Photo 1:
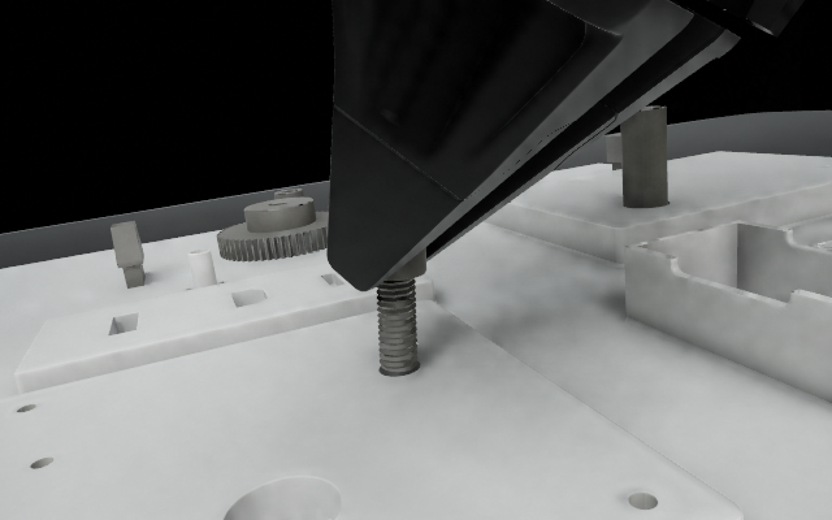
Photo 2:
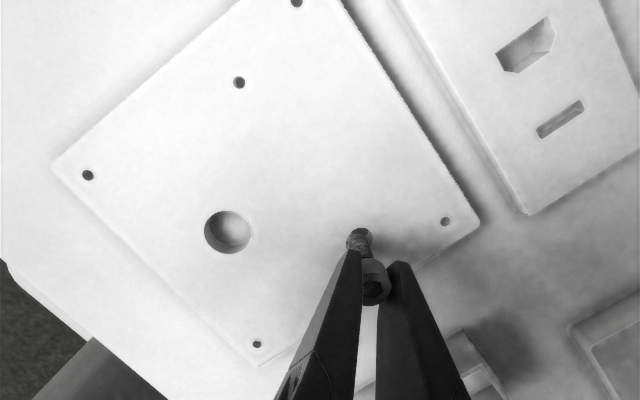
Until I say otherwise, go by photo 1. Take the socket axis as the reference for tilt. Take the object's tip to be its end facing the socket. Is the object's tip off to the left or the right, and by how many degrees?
The left, 5°
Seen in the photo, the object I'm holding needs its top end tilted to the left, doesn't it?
Yes
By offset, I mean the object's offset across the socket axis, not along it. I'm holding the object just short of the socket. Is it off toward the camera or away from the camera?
It's off toward the camera.
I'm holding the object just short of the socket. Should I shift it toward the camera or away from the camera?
I should shift it away from the camera.
